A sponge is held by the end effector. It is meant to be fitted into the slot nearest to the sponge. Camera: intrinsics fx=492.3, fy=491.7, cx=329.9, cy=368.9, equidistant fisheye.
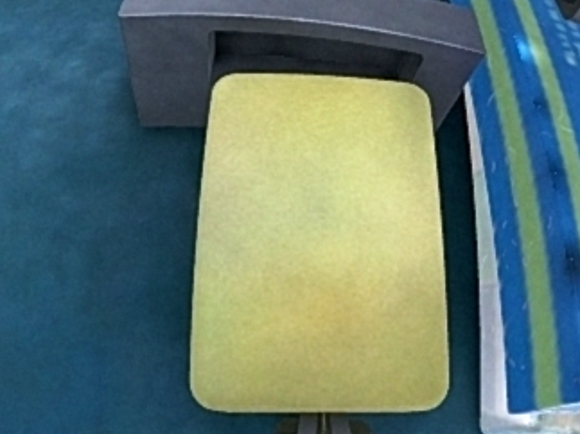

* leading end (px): x=319, y=96
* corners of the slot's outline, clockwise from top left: x=207, y=30, x=425, y=54, x=400, y=104, x=208, y=86
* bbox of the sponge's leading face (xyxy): [224, 71, 419, 122]

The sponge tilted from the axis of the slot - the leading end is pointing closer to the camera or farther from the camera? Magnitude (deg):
closer, 4 deg

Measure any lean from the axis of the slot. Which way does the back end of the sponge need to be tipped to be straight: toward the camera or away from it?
The back end needs to be tipped toward the camera.
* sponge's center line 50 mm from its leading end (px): x=319, y=219

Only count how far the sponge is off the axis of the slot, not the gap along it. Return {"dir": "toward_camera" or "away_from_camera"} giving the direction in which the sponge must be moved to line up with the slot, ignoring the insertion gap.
{"dir": "toward_camera"}

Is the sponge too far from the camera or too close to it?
Too far from the camera, by 2.9 mm.

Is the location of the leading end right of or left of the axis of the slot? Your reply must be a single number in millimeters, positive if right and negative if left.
2.5

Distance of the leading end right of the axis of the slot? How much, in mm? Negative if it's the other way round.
2.5
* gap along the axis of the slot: 12.7 mm
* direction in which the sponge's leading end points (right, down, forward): [0.00, -0.99, 0.10]

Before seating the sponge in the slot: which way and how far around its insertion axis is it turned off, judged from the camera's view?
counterclockwise 5°

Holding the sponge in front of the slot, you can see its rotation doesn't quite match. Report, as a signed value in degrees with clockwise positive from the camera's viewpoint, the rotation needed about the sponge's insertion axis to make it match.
+5 degrees

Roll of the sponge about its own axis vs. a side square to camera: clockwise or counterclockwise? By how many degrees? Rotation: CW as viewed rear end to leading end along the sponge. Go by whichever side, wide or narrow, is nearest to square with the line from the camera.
clockwise, 5 deg
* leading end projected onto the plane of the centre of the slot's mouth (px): x=319, y=72
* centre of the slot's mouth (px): x=312, y=66
